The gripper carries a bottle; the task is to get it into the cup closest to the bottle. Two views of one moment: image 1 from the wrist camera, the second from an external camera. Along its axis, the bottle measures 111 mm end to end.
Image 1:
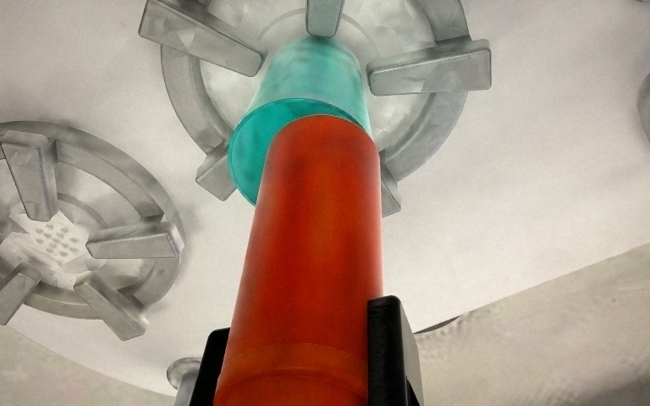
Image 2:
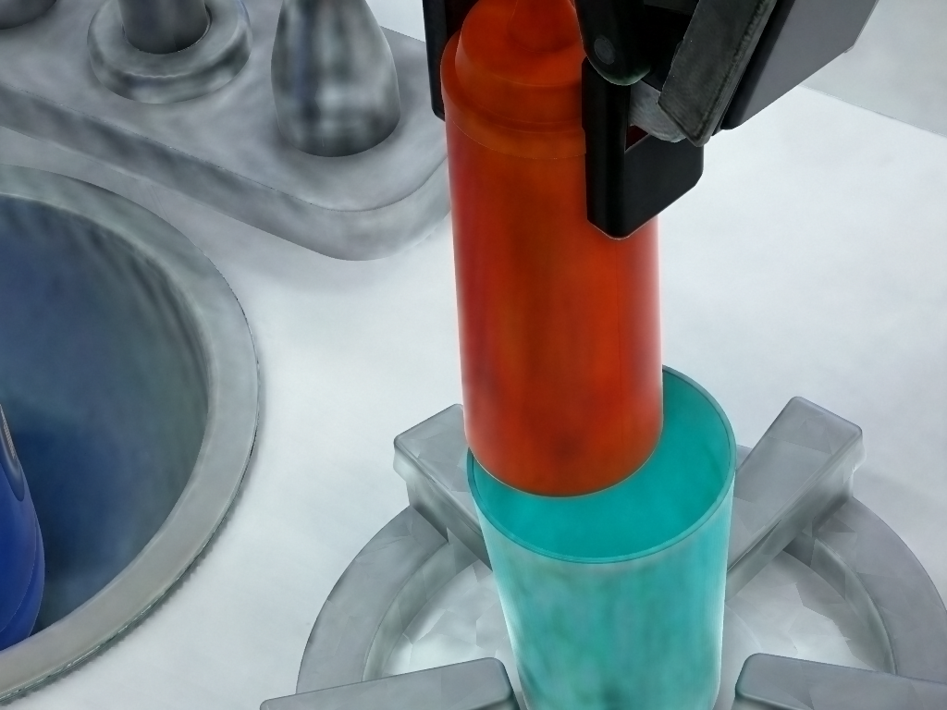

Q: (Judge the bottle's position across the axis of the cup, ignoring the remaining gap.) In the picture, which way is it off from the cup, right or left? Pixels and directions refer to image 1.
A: right

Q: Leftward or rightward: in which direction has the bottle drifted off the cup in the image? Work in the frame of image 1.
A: Rightward

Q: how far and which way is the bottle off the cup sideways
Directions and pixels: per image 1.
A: 6.5 mm right

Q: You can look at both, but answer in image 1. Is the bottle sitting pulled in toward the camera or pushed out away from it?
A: Pulled in toward the camera, 4.7 mm.

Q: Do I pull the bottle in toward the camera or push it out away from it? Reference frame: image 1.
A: Push it out away from the camera, 4.7 mm.
